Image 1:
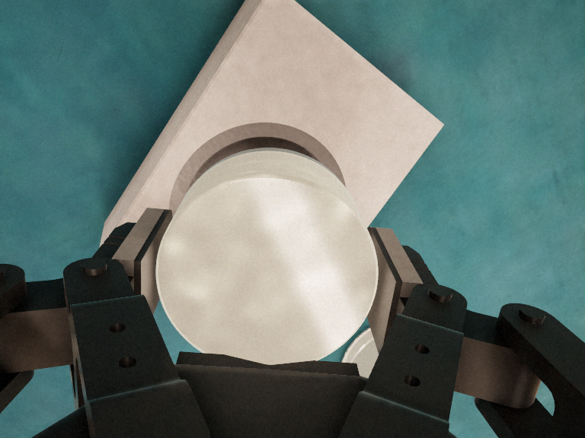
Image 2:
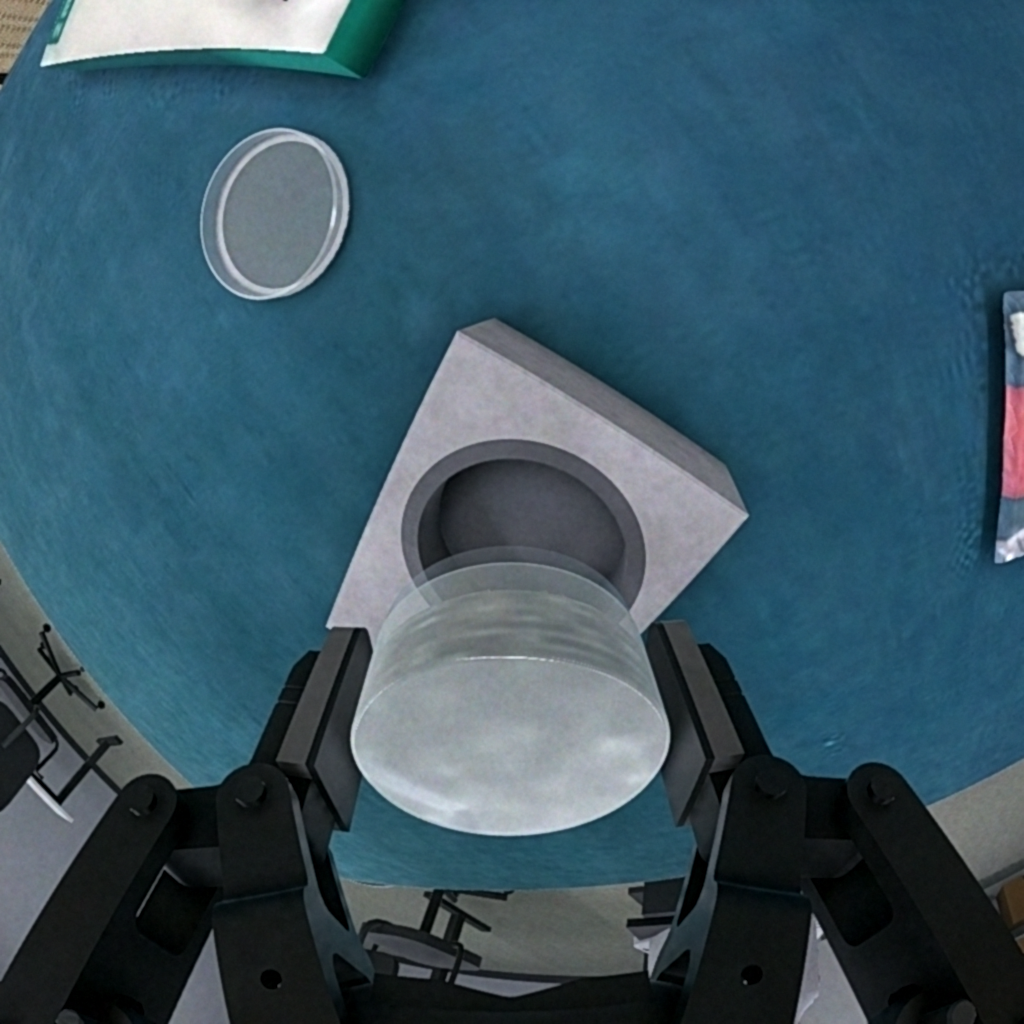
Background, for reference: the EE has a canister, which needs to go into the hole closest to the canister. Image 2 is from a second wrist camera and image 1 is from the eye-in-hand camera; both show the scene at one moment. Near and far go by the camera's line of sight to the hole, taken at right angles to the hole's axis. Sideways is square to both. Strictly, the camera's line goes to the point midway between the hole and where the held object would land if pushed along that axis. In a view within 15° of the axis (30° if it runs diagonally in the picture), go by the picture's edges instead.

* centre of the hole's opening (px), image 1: (261, 212)
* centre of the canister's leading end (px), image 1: (269, 235)
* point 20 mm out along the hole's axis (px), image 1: (273, 233)
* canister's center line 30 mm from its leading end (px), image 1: (267, 280)
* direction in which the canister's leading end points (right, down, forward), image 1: [-0.03, -0.36, 0.93]
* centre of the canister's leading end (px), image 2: (509, 653)
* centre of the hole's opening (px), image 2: (518, 559)
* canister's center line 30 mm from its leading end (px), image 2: (510, 765)
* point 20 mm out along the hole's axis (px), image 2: (501, 604)
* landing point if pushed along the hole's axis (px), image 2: (534, 575)
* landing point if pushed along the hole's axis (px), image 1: (251, 201)
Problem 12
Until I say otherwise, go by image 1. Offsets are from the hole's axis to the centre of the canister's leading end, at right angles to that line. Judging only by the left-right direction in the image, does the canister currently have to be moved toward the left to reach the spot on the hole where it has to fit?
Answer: No
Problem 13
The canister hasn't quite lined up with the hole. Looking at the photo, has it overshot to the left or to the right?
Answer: It has overshot to the left.
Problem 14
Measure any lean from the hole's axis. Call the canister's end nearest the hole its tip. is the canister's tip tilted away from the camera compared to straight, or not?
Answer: yes
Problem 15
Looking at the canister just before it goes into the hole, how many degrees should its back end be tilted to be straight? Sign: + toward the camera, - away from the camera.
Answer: -7°
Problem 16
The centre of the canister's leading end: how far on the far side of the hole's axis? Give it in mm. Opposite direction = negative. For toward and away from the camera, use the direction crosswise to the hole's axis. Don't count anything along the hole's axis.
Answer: -6.2
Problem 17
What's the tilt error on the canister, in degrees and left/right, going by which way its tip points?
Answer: 11° right
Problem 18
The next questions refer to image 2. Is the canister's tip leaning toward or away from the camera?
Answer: It's leaning away from the camera.
